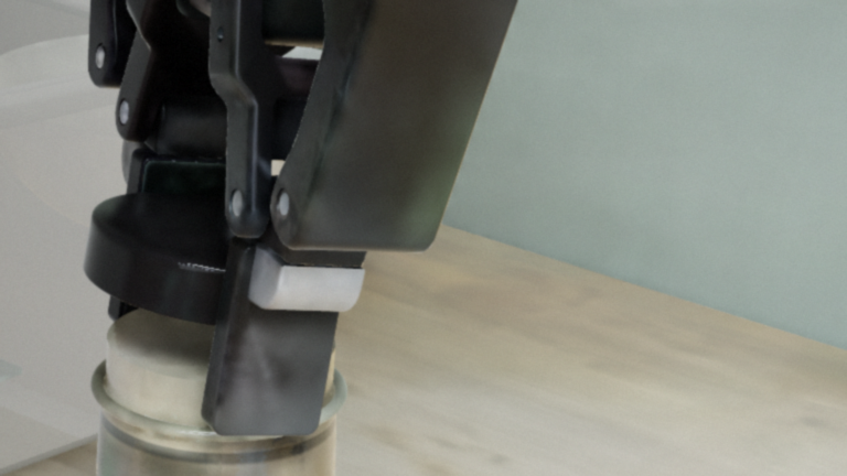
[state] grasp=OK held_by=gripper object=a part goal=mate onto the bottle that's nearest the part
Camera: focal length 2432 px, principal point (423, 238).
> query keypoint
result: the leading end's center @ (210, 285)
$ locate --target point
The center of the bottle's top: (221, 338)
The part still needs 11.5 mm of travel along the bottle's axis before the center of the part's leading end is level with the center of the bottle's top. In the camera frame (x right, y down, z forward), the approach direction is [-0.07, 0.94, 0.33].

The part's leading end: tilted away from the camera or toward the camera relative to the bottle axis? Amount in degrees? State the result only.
toward, 3°
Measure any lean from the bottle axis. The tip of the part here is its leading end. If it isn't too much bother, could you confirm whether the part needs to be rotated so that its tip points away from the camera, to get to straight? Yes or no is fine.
Yes
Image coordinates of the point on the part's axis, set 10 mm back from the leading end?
(218, 237)
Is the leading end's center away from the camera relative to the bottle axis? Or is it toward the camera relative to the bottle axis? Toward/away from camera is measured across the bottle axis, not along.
toward
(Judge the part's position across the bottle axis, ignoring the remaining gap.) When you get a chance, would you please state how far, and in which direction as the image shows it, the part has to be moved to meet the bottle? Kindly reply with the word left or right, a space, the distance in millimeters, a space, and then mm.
right 3 mm
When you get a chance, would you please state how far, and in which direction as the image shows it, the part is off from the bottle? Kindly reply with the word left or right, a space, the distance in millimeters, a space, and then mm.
left 3 mm
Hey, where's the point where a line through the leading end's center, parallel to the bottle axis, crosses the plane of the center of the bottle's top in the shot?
(208, 340)
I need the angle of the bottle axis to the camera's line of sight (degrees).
68°
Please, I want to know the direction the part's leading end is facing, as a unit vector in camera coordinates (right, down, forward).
[-0.19, 0.95, 0.26]
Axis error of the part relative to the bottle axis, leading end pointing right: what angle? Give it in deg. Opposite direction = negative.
-7
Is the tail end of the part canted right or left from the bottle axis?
right
